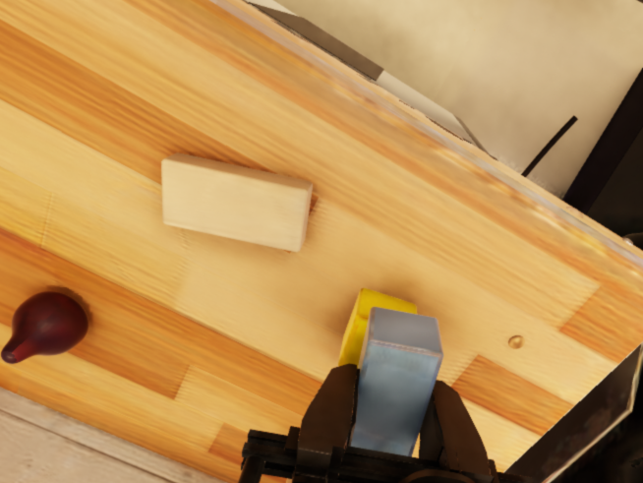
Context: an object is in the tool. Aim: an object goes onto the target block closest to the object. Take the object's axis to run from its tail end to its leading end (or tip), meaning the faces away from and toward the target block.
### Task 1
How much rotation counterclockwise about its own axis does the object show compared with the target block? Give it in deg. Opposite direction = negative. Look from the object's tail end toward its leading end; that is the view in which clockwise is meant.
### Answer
8.0

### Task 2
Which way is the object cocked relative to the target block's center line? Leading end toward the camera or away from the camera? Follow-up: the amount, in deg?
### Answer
1.1° away

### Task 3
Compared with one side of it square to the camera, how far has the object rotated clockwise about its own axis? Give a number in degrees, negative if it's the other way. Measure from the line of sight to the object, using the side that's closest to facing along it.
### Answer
11.5

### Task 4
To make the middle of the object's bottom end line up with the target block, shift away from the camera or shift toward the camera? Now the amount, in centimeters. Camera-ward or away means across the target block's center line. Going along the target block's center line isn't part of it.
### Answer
0.56 cm toward

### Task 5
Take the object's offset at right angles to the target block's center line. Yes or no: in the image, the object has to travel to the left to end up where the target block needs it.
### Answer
Yes

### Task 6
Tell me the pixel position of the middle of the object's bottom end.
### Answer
(390, 368)

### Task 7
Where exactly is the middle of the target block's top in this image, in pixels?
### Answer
(376, 352)

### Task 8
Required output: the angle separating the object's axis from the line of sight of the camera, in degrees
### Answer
35.4

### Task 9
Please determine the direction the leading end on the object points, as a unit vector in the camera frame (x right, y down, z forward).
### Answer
[0.06, -0.48, 0.88]

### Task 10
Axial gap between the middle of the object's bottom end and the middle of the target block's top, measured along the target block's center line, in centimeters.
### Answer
0.36 cm

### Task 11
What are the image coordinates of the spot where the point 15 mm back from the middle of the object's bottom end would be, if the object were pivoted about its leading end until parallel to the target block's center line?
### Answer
(389, 389)

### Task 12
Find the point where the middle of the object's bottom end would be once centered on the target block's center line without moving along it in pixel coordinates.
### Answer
(376, 357)

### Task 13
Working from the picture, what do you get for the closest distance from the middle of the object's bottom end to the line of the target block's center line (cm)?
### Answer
0.86
